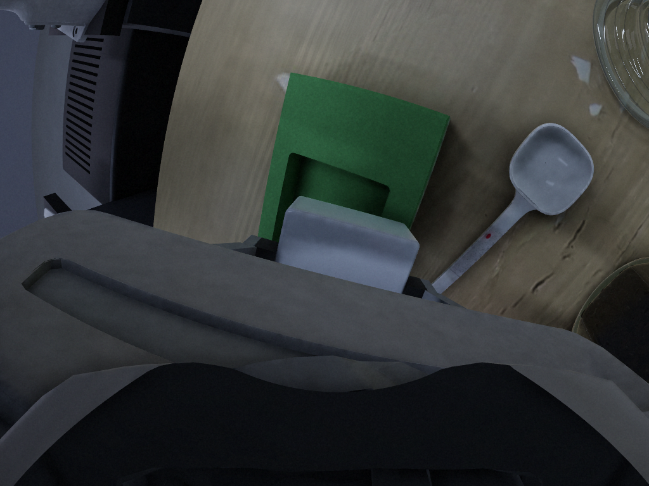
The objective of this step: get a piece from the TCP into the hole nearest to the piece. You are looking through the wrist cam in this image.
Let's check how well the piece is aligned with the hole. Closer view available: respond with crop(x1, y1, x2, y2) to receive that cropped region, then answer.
crop(230, 80, 510, 360)
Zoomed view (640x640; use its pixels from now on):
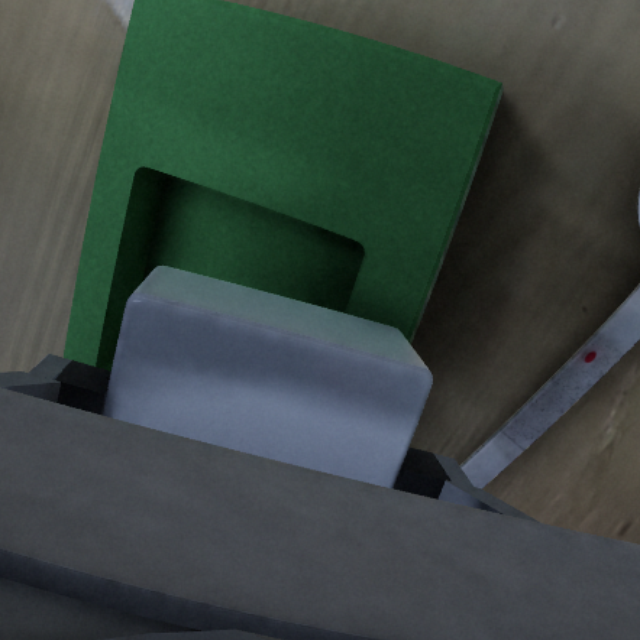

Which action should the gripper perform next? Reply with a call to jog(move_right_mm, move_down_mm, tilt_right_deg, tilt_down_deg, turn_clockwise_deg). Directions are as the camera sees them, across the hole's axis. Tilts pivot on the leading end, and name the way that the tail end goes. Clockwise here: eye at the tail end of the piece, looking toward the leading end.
jog(-13.4, -17.4, -19, 4, 2)

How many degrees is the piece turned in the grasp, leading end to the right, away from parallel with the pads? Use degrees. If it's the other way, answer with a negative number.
+1
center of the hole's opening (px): (215, 315)
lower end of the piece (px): (247, 414)
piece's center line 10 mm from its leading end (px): (246, 431)
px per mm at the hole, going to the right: 4.0
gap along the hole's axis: 13.4 mm
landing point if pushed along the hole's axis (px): (267, 391)
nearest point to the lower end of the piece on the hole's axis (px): (191, 331)
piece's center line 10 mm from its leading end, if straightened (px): (230, 432)
